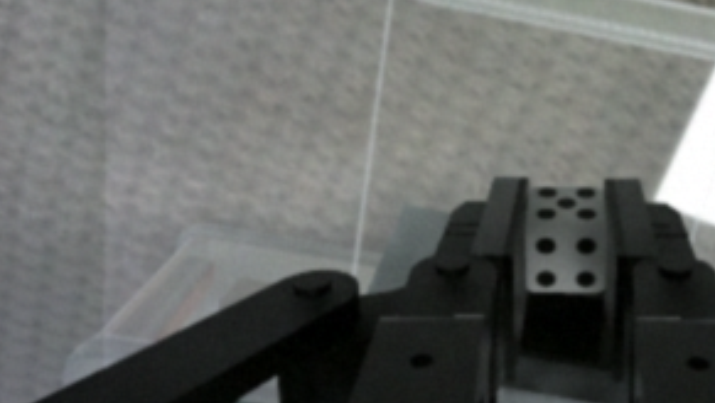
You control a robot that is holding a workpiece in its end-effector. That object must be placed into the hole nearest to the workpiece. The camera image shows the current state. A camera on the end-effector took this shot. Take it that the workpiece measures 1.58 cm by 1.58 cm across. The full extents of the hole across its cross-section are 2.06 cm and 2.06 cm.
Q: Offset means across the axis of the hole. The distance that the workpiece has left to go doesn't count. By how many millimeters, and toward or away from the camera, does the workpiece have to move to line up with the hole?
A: 5.8 mm toward the camera.
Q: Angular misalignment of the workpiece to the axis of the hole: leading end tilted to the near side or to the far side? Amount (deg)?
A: far side, 6 degrees
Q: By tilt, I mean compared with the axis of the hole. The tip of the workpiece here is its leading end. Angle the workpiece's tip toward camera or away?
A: toward
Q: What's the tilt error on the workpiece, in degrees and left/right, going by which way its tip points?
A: 11° right
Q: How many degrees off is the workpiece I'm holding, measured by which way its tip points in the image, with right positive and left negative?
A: 11°
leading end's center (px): [566, 271]
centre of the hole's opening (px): [559, 321]
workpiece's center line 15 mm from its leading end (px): [566, 206]
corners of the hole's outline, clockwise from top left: [511, 281], [608, 300], [613, 366], [503, 345]
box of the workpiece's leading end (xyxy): [524, 248, 606, 297]
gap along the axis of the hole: 7.6 mm
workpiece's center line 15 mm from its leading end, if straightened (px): [582, 205]
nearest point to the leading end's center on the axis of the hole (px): [567, 289]
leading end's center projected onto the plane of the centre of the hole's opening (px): [558, 303]
